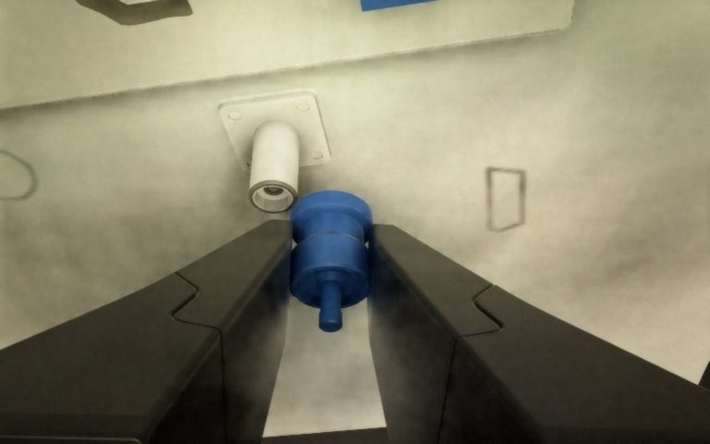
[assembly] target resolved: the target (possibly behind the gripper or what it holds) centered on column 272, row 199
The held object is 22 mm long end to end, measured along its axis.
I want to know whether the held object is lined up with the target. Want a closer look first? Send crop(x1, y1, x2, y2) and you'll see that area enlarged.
crop(200, 170, 450, 420)
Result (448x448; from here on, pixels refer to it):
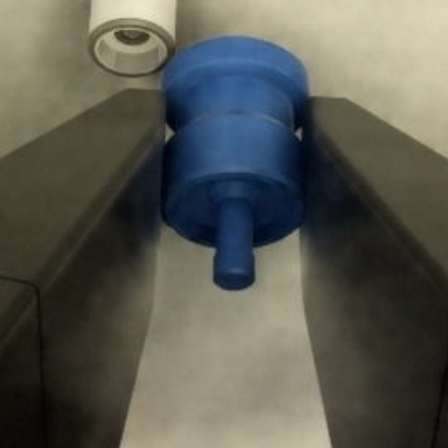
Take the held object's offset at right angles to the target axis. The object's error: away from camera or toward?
Away from the camera.
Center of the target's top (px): (130, 51)
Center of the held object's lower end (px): (234, 82)
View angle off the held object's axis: 51°
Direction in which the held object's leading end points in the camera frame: [-0.02, -0.78, 0.63]
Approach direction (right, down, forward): [-0.02, -0.78, 0.62]
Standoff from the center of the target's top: 1.4 mm
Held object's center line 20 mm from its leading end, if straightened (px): (234, 260)
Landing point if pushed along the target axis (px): (234, 70)
